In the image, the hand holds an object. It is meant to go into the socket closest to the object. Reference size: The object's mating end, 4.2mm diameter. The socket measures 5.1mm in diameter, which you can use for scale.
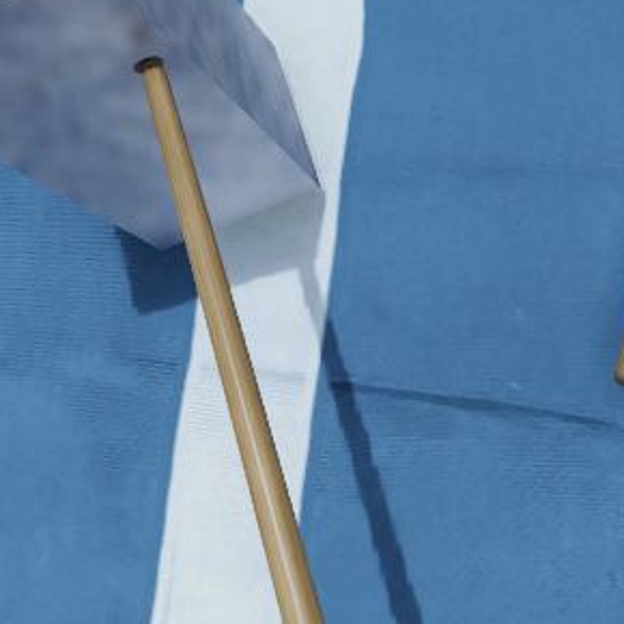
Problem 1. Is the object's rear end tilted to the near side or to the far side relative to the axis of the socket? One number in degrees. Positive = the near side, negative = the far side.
1
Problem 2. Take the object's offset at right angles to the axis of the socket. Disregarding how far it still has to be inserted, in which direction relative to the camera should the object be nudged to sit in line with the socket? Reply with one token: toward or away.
away
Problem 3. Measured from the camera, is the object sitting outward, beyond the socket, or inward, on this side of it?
Inward
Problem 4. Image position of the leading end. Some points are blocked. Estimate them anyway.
[151, 63]
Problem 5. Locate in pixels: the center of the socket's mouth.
[149, 65]
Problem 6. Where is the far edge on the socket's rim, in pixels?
[151, 73]
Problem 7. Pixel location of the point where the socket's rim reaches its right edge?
[164, 61]
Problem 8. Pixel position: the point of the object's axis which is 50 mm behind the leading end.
[235, 367]
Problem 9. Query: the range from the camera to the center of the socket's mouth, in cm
17.1 cm
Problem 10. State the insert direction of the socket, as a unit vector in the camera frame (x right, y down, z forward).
[-0.24, -0.94, 0.25]
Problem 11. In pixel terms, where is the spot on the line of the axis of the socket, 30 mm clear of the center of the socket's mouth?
[195, 236]
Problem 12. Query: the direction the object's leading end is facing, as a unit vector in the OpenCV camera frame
[-0.24, -0.93, 0.27]
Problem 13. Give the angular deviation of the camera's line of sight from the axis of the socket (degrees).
60°
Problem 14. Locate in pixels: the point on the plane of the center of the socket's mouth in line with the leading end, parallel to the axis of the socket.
[148, 54]
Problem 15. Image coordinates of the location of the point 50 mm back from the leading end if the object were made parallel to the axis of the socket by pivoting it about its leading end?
[234, 369]
